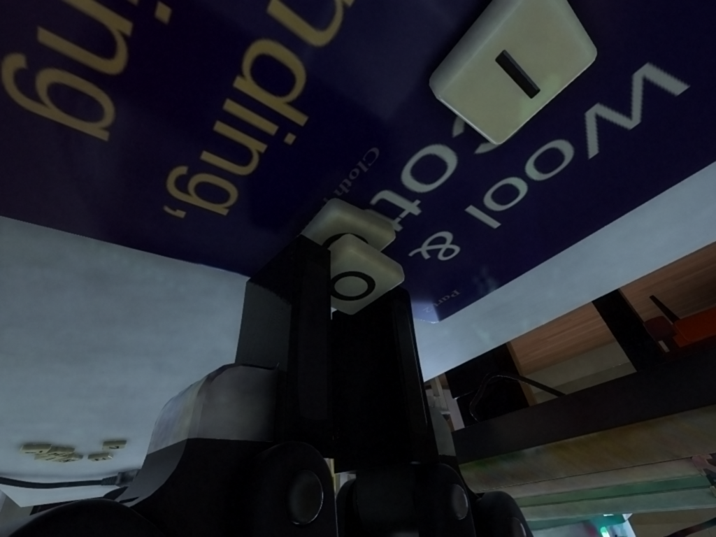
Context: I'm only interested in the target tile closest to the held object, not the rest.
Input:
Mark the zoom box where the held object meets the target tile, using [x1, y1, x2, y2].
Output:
[260, 150, 450, 340]
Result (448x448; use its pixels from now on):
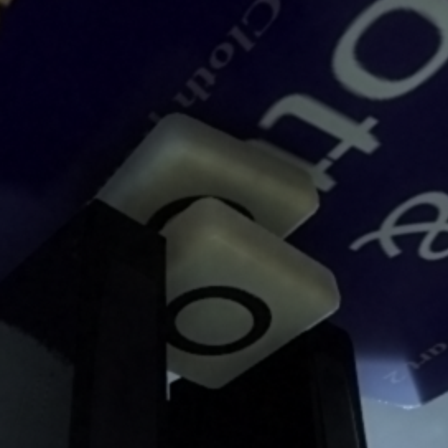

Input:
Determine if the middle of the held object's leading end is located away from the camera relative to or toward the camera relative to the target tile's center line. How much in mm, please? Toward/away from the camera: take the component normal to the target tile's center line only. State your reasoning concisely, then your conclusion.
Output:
Leading end at (209, 287), target tile at (198, 232)
Gap along the axis ≈ 5.2 mm
Pushed straight on, it lands at (202, 247)
Its miss has a component of 15.6 px away from the camera
Scale that way ≈ 5.86 px/mm
Offset = 15.6 / 5.86 = 2.7 mm
Final answer: away, 2.7 mm

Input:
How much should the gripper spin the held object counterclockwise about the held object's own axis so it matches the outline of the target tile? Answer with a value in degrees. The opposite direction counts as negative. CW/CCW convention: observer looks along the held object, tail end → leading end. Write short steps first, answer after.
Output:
Across its leading end, its midline runs from (148, 335) to (278, 235)
Matched to the target tile, that would run from (157, 338) to (269, 230)
So it's rolled about 7° clockwise
Final answer: 7

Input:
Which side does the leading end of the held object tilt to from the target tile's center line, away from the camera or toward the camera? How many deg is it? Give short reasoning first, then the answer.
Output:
Leading end at (209, 287)
10 mm back along its center line: (221, 369)
If it were straight, that would be at (224, 374)
The difference has a component of 5.0 px toward the camera
At about 4.98 px/mm, that's 5.0 / 4.98 = 1.0 mm
Its tail end leans asin(1.0 / 10) = 6° that way, so its leading end points away from the camera
Final answer: away, 6 deg

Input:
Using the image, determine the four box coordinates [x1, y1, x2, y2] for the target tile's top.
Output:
[68, 138, 329, 302]

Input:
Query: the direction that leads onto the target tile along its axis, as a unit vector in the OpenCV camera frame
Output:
[-0.16, -0.81, 0.56]

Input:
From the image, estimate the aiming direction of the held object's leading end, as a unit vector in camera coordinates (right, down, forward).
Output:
[-0.13, -0.75, 0.64]

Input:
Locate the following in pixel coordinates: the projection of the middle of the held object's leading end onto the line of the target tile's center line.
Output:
(206, 273)
